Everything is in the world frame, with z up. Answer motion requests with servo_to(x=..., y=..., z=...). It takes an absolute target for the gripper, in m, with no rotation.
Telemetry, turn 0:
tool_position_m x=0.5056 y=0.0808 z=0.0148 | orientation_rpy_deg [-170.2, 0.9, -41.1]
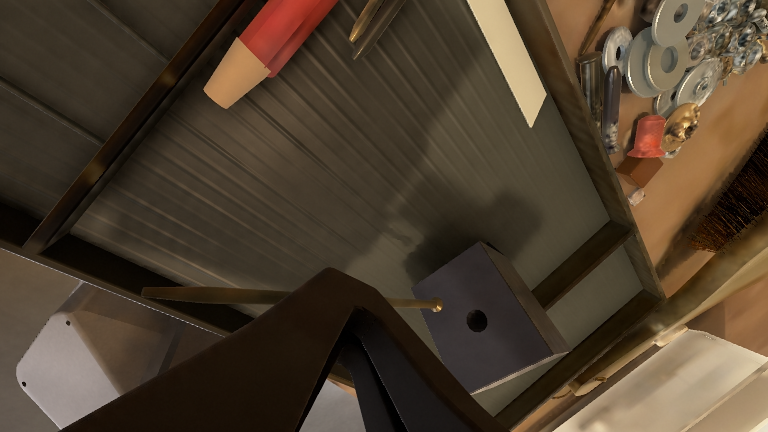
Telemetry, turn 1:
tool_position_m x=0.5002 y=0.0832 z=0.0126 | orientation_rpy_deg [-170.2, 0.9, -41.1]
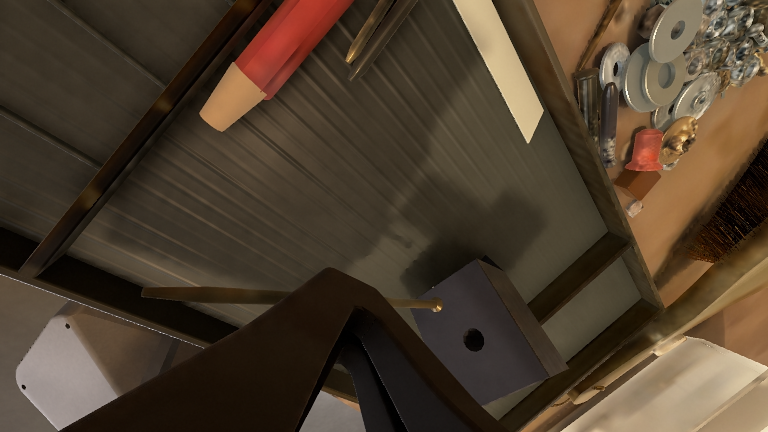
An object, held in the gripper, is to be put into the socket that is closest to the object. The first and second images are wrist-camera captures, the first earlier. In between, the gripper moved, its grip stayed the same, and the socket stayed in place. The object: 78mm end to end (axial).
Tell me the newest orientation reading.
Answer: [-170.2, 0.9, -41.1]
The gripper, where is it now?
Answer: x=0.5002 y=0.0832 z=0.0126
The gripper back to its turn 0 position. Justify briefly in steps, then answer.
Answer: Now at x=0.5002 y=0.0832 z=0.0126
Move by x=0.0054 y=-0.0024 z=0.0022
x: 0.5002 + 0.0054 = 0.5056
y: 0.0832 - 0.0024 = 0.0808
z: 0.0126 + 0.0022 = 0.0148
Answer: servo_to(x=0.5056, y=0.0808, z=0.0148)
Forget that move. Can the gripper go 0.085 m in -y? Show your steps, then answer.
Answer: Now at x=0.5002 y=0.0832 z=0.0126
Move by x=0.0000 y=-0.0850 z=0.0000
x: 0.5002 + 0.0000 = 0.5002
y: 0.0832 - 0.0850 = -0.0018
z: 0.0126 + 0.0000 = 0.0126
Answer: servo_to(x=0.5002, y=-0.0018, z=0.0126)
